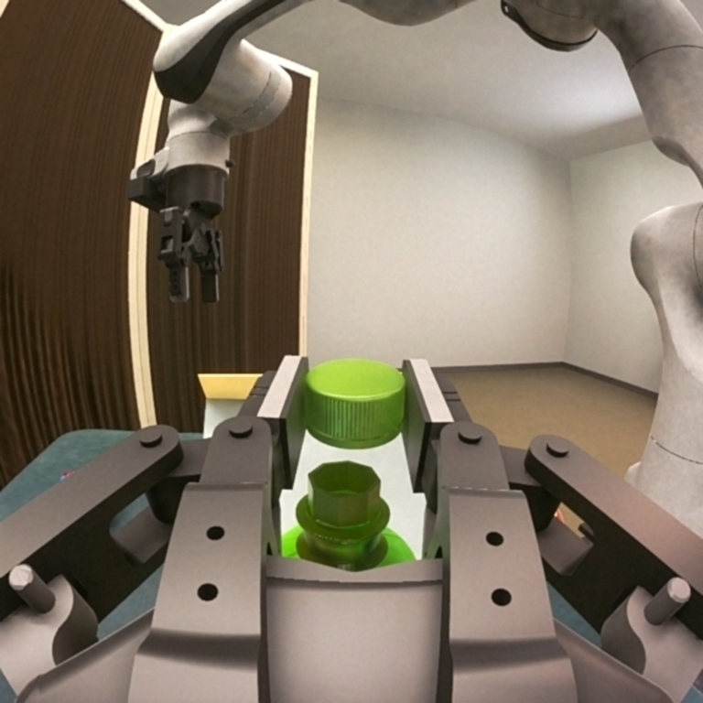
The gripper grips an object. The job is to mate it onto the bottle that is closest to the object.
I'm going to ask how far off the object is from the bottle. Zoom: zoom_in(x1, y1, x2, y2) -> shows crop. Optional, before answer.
zoom_in(250, 330, 490, 570)
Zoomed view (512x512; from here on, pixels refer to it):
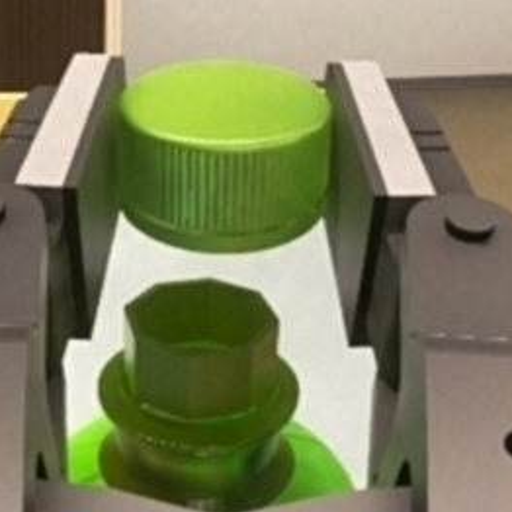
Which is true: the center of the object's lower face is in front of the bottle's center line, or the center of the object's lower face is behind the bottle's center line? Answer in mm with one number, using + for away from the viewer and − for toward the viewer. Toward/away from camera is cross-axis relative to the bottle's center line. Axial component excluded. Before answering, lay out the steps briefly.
Bottom at (222, 195), bottle at (200, 314)
Gap along the axis ≈ 21.2 mm
Pushed straight on, it lands at (217, 319)
Its miss has a component of 5.1 px toward the viewer
Scale that way ≈ 3.28 px/mm
Offset = 5.1 / 3.28 = 1.6 mm
So: -1.6
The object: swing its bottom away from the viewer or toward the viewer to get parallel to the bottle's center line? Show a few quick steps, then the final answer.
If it were straight, the object would be seen about 68° from end-on
It's seen about 59° from end-on
Its rear end leans 68 - 59 = 9° toward the viewer, so its bottom points away from the viewer
So: Toward
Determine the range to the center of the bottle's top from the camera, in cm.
12.2 cm
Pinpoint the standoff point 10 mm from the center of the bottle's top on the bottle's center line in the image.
(202, 258)
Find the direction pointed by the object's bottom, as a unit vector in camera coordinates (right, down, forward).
[-0.02, 0.94, 0.33]
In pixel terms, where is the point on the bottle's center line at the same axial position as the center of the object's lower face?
(204, 191)
